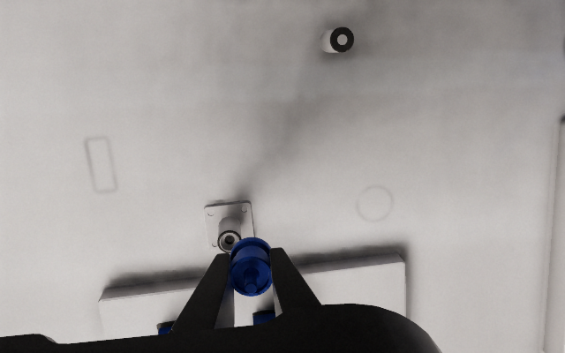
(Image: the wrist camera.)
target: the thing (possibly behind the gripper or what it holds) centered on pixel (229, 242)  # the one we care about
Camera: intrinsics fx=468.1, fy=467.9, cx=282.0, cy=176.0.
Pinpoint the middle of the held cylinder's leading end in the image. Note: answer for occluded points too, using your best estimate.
(251, 256)

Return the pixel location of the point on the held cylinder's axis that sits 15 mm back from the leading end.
(251, 277)

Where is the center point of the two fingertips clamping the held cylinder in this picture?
(247, 262)

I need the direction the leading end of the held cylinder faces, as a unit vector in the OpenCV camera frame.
[-0.05, -0.25, 0.97]

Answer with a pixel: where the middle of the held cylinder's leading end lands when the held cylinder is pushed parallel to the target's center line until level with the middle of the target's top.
(251, 248)

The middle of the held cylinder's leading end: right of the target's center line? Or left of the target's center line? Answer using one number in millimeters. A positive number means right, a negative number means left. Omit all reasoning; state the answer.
+7.2

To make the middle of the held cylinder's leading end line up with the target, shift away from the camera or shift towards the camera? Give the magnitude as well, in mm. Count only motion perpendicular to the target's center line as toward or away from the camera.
3.0 mm towards

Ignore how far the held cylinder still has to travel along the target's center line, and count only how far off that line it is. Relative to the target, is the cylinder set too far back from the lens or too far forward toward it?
Too far back from the lens, 3.0 mm.
